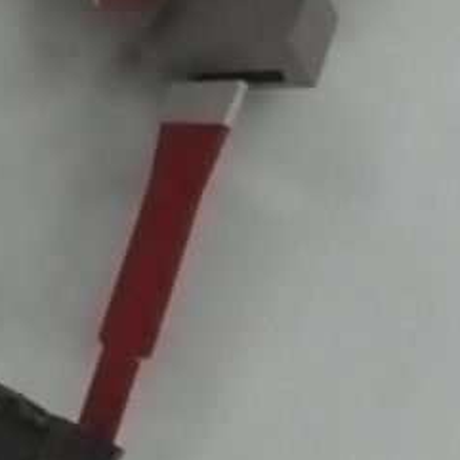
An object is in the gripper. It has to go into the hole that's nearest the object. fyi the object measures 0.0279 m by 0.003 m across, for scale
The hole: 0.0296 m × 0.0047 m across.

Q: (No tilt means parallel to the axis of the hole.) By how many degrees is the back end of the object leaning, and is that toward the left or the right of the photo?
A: 7°, toward the right.

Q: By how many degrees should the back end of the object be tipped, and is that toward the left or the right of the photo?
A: 7°, toward the left.

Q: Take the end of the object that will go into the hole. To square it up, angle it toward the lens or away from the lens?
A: Away from the lens

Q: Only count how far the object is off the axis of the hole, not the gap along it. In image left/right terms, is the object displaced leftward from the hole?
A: Yes

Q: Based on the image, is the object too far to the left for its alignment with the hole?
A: Yes

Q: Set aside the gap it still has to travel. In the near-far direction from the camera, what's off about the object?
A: It's too near the camera.

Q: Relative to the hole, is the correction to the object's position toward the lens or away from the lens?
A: Away from the lens
